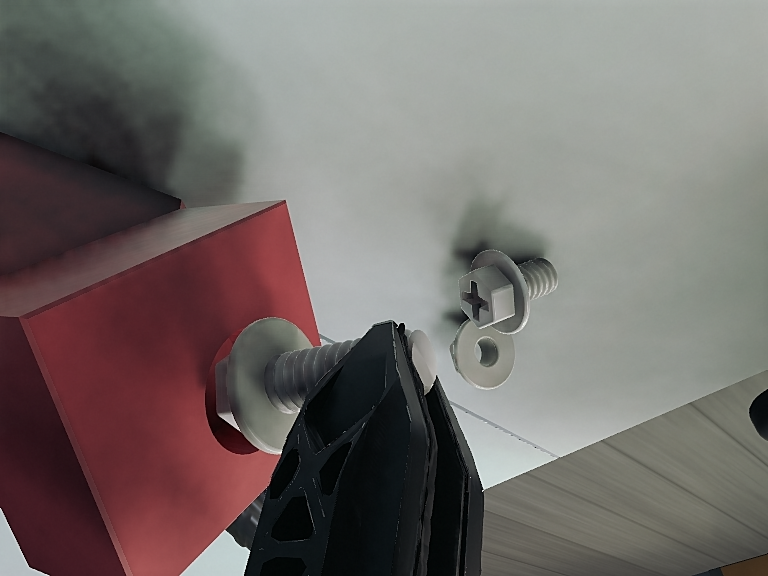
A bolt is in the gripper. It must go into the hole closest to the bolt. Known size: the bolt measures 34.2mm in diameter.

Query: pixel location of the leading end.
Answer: [243, 390]

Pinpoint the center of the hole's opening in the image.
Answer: [253, 389]

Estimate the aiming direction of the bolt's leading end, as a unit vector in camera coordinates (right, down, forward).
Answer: [-0.85, 0.20, 0.49]

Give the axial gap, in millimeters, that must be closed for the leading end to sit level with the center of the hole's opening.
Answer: 5.7 mm

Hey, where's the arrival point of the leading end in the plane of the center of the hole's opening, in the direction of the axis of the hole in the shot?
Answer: [227, 388]

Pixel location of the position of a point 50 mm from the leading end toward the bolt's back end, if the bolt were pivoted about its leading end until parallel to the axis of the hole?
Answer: [412, 410]

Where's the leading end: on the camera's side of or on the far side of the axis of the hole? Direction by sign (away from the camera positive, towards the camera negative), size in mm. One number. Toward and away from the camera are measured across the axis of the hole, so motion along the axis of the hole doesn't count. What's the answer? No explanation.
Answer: -10.0

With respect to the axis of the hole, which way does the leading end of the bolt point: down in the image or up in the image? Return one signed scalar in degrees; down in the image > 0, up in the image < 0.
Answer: +12
